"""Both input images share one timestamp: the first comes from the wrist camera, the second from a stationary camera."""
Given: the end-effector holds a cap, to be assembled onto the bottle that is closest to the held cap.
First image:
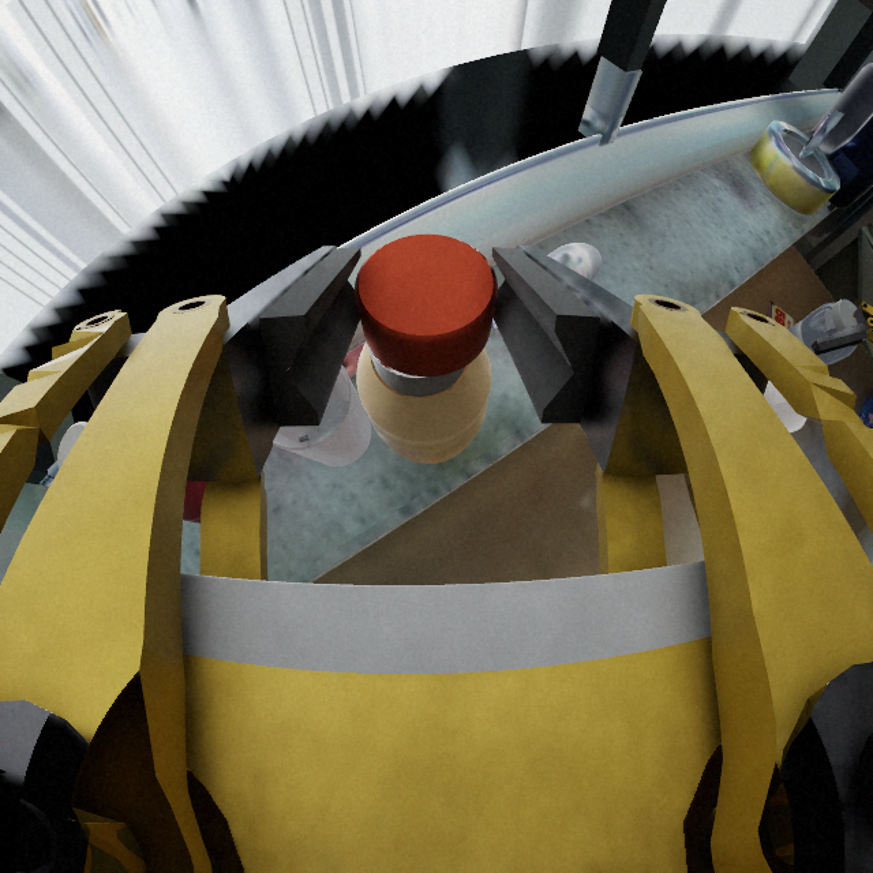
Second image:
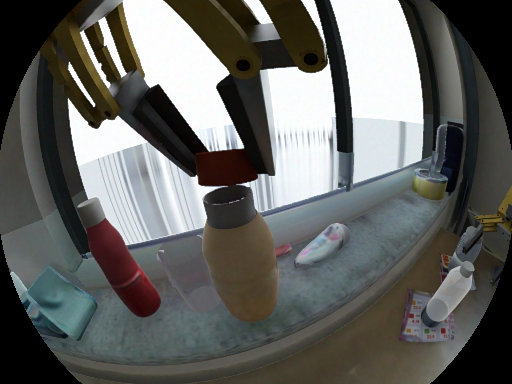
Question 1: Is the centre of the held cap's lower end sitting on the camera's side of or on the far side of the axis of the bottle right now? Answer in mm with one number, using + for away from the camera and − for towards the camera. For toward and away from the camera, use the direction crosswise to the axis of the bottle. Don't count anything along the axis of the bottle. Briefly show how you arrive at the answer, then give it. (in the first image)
The first image: bottom at (427, 320), bottle at (417, 330)
The second image: bottom at (228, 180), bottle at (227, 193)
Let g be the gap along the axis, d the offset away from the first image's camera, and s the offset to the right in the first image
s ≈ 3.3 mm
In the first image it looks 2.8 mm out along the axis: 0.43 g + 0.9 d - 0.02 s = 2.8
In the second image it looks 8.8 mm out along the axis: 0.94 g + 0.33 d - 0.13 s = 8.8
Solving: g = 10.5 mm, d = -1.8 mm
Answer: -1.8
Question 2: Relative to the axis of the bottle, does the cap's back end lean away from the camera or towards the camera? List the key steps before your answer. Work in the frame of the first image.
Bottom at (427, 320)
20 mm back along its center line: (425, 279)
If it were straight, that would be at (424, 287)
The difference has a component of 8.5 px away from the camera
At about 3.06 px/mm, that's 8.5 / 3.06 = 2.8 mm
Its back end leans asin(2.8 / 20) = 8° that way, so its bottom points towards the camera
Answer: Away
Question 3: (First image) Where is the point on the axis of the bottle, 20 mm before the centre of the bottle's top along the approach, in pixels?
(414, 301)
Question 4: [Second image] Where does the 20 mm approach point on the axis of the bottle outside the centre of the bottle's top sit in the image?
(221, 166)
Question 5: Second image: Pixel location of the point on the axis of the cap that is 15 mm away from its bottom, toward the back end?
(225, 157)
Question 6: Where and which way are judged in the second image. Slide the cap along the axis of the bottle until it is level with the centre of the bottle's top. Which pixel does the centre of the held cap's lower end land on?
(230, 194)
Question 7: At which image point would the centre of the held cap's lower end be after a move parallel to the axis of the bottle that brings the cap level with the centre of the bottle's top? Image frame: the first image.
(427, 334)
